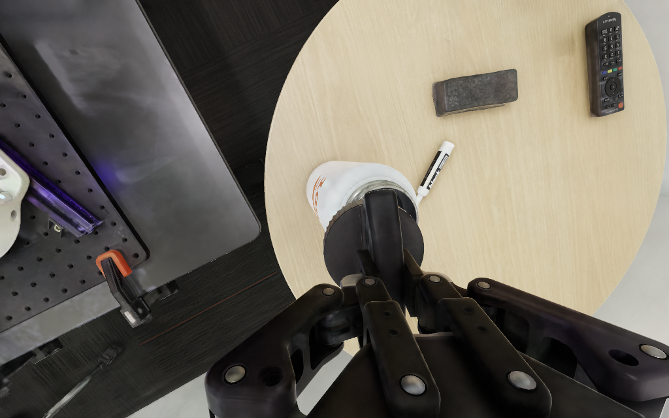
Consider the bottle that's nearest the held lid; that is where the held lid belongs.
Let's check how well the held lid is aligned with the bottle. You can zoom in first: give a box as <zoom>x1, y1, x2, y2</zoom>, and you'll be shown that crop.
<zoom>230, 130, 410, 310</zoom>
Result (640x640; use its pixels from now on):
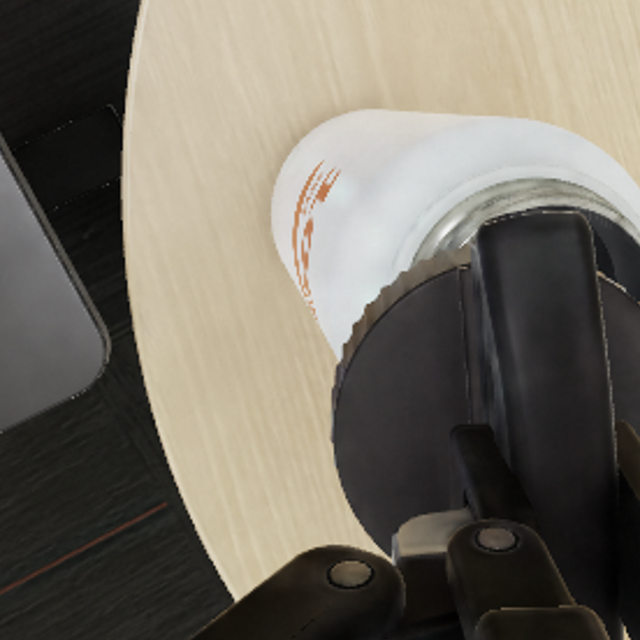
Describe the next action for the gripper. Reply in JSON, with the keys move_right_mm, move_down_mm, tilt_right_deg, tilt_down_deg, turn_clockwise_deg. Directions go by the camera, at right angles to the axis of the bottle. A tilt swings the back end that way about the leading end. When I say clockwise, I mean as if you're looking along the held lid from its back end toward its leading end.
{"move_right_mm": 18.0, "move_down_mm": -11.7, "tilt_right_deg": 8, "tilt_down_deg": 0, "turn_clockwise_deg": 0}
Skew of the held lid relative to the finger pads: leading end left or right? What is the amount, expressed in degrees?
left, 1 degree
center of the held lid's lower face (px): (494, 399)
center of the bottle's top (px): (551, 324)
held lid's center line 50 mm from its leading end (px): (545, 492)
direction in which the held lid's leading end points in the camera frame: [-0.04, -0.18, 0.98]
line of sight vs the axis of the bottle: 24 degrees
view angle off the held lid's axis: 20 degrees
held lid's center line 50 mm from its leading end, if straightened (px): (585, 490)
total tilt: 8 degrees
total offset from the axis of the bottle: 21 mm
